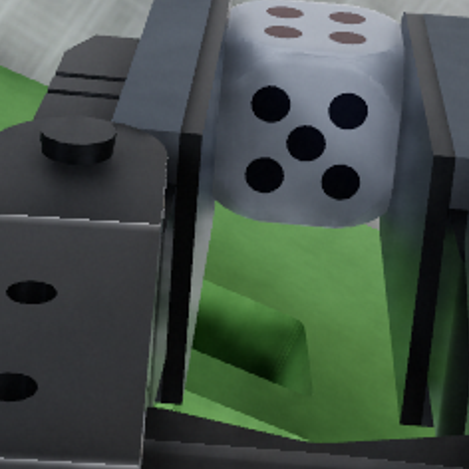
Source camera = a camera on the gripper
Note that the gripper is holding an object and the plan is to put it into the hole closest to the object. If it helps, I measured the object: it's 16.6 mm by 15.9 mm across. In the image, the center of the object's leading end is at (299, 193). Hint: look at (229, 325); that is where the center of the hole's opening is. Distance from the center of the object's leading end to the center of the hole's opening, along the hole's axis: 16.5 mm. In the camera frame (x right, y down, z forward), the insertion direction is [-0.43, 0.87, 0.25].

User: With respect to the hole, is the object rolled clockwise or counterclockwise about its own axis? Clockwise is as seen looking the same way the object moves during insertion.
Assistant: Clockwise
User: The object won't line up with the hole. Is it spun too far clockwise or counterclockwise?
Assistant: It's spun 4° too far clockwise.
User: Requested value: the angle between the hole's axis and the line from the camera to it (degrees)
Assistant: 67
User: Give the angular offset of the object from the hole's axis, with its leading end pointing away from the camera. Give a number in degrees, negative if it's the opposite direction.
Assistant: 7
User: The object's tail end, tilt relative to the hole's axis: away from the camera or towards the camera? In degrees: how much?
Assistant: 7° towards
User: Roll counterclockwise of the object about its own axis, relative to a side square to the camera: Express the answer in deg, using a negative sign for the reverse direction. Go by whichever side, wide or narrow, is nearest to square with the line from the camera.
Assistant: 1
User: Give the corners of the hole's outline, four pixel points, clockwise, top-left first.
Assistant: (151, 257), (304, 321), (314, 399), (146, 330)
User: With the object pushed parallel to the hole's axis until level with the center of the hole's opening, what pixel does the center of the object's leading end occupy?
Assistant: (223, 339)
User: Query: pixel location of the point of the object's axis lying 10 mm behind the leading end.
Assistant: (309, 93)
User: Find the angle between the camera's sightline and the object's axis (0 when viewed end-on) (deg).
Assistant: 66
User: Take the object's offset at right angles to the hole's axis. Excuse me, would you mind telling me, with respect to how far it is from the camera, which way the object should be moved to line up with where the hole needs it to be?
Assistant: Farther from the camera
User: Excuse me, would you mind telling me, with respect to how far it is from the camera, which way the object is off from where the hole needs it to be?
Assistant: Too near the camera
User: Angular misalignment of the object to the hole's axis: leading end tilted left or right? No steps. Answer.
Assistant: Right
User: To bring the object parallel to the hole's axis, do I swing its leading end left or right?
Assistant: Left
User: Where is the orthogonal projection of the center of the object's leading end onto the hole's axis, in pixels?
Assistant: (304, 182)
